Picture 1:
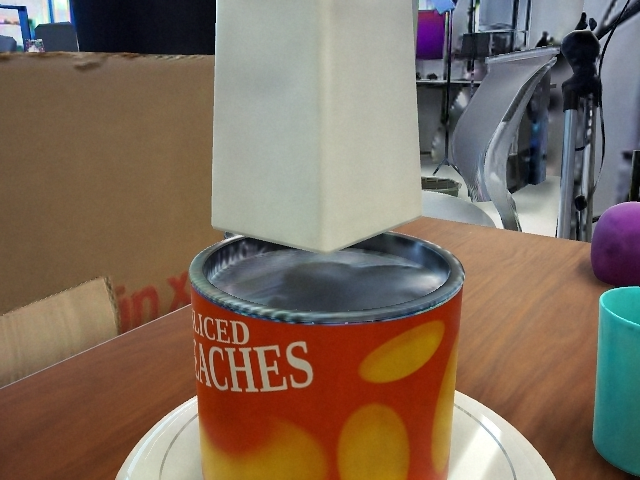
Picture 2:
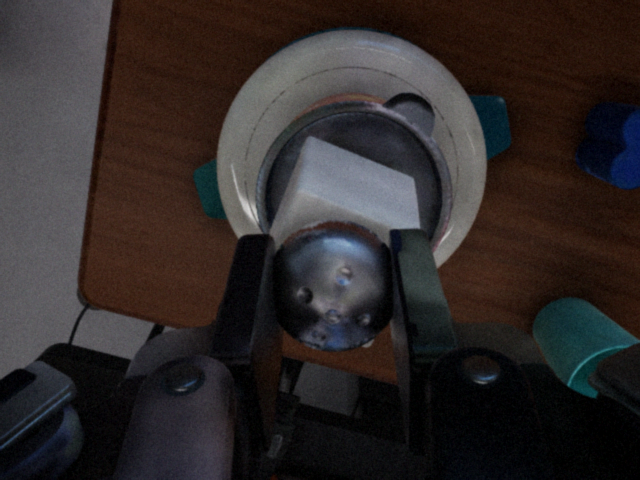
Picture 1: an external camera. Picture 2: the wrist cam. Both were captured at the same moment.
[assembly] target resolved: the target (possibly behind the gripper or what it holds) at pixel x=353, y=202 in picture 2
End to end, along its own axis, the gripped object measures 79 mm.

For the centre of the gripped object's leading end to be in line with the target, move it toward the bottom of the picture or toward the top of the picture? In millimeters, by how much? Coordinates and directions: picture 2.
Down, 0.6 mm
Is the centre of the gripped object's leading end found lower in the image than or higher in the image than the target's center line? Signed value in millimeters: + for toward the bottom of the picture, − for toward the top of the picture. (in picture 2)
-0.6
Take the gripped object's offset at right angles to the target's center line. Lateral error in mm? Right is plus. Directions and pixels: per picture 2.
-4.3 mm
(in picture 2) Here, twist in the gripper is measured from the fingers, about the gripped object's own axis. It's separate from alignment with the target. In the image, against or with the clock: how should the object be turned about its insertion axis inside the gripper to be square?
against the clock
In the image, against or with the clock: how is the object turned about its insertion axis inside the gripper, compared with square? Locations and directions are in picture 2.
with the clock
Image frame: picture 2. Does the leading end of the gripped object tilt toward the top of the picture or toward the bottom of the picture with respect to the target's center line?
Down
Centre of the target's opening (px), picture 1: [326, 261]
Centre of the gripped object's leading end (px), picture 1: [318, 224]
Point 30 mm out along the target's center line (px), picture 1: [327, 134]
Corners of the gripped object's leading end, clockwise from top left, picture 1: [208, 230], [312, 200], [425, 218], [326, 258]
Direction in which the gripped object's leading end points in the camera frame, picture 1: [0.03, 0.96, 0.28]
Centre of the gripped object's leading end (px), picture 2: [339, 208]
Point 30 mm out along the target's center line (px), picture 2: [354, 228]
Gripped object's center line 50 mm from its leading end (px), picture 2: [336, 256]
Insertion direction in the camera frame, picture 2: [0.05, -0.31, 0.95]
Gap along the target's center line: 10.2 mm
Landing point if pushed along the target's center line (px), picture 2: [340, 200]
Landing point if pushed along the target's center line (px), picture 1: [318, 266]
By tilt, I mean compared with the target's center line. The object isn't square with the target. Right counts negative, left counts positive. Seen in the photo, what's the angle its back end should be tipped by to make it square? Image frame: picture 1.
-2°
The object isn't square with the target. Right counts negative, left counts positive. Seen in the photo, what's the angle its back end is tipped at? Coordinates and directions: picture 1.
2°
